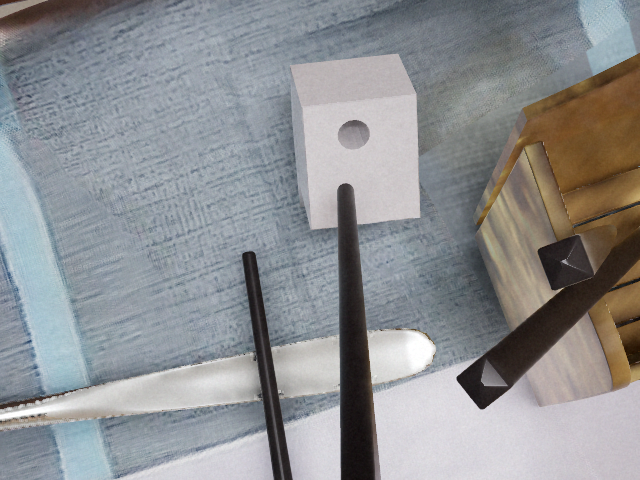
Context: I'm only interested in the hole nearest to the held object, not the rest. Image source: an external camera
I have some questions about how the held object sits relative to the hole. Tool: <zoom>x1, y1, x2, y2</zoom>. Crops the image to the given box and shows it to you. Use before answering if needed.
<zoom>290, 70, 460, 240</zoom>
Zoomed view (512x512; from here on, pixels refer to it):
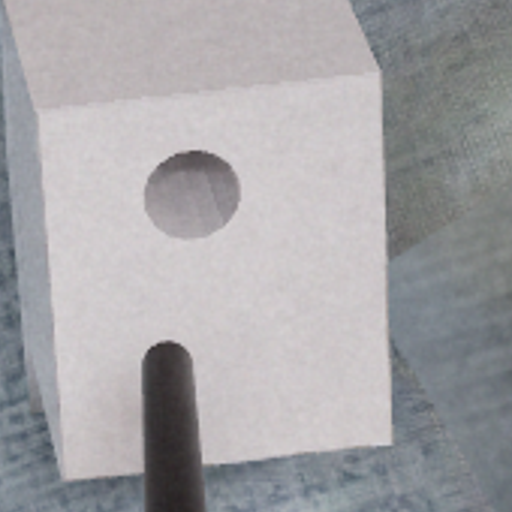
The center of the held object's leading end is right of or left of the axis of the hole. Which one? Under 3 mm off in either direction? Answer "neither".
left
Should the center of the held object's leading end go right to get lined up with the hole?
yes
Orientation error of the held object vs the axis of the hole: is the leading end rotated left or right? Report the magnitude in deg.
5 degrees right
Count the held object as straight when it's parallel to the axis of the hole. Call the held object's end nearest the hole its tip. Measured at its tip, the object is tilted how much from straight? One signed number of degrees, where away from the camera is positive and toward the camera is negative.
+6°
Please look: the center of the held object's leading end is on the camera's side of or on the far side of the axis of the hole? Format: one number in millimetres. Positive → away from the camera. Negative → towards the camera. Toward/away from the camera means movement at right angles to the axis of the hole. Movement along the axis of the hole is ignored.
0.7
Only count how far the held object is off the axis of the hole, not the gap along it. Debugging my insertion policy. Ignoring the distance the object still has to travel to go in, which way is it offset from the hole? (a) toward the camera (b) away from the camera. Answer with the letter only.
b
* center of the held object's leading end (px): [167, 360]
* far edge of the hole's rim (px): [205, 237]
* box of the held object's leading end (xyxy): [141, 336, 193, 384]
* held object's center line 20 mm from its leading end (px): [172, 456]
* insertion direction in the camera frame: [-0.12, -0.49, 0.86]
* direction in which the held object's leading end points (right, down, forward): [-0.01, -0.43, 0.90]
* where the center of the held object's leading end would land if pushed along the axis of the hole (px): [125, 223]
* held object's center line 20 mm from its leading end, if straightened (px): [200, 470]
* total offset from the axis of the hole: 6.7 mm
